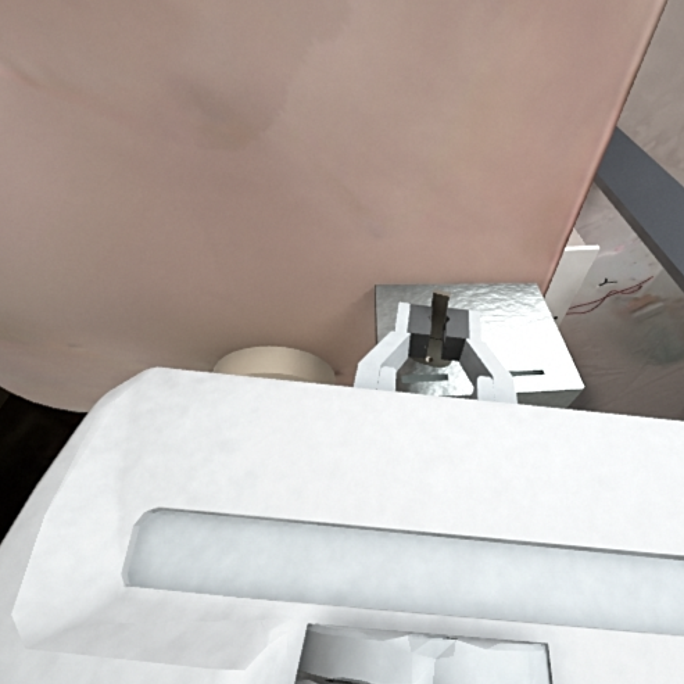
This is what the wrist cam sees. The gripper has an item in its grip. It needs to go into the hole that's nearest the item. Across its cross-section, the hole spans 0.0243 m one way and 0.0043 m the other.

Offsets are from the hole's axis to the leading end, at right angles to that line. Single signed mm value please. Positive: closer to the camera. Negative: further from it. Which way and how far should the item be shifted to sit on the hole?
8

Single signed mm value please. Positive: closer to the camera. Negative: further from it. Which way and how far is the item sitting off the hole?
-8

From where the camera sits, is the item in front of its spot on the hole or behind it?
behind

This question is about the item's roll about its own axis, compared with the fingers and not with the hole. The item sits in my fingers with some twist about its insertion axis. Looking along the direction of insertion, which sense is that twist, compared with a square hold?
Clockwise

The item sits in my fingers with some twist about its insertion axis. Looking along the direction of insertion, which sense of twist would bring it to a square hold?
Counterclockwise

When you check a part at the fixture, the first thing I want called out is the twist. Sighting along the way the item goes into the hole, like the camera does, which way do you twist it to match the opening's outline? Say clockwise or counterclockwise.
counterclockwise
